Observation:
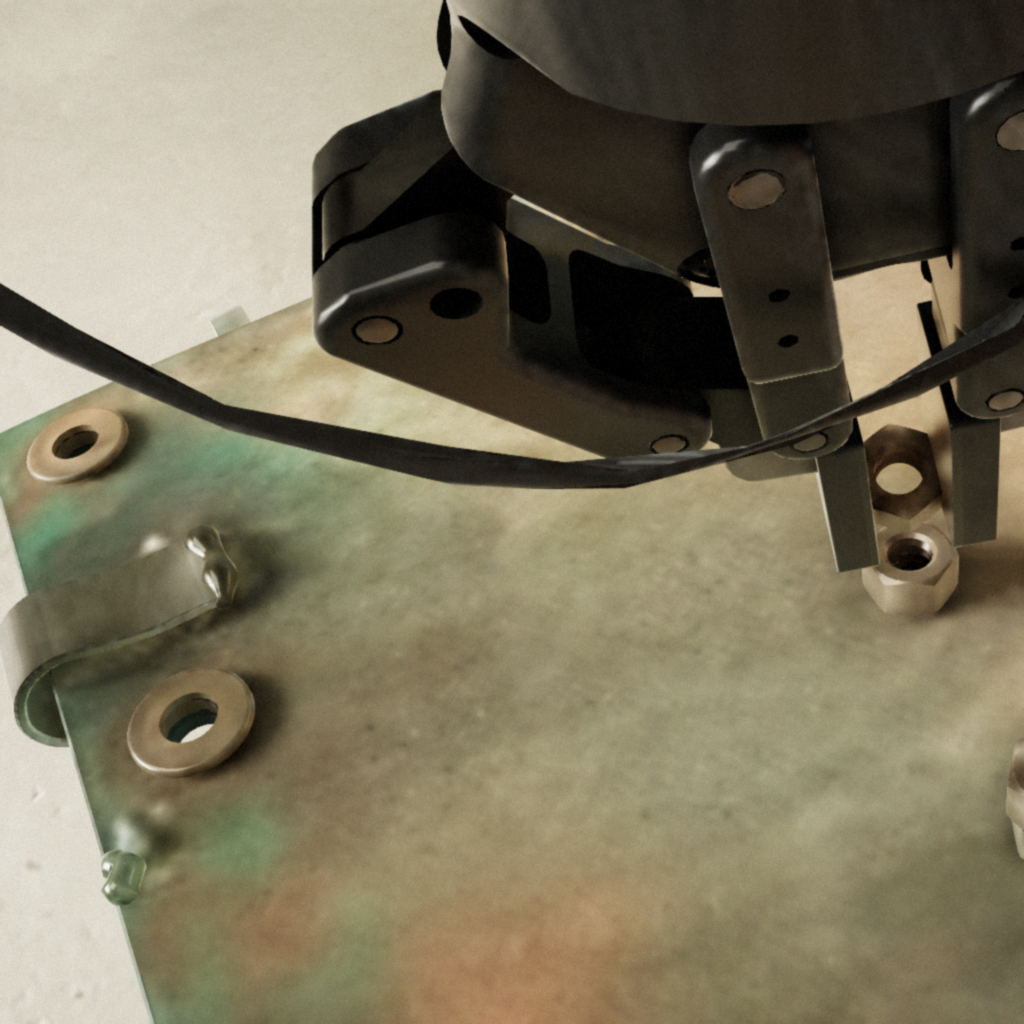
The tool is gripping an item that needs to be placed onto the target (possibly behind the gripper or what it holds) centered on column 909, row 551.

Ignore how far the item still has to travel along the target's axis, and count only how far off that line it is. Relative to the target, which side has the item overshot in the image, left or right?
Left
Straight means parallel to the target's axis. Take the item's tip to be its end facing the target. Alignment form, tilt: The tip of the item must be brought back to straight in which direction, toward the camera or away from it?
The tip must be brought back 27° toward the camera.
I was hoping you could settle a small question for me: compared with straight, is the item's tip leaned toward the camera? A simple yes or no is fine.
No
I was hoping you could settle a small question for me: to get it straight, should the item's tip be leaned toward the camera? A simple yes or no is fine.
Yes
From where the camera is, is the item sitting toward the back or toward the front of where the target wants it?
front
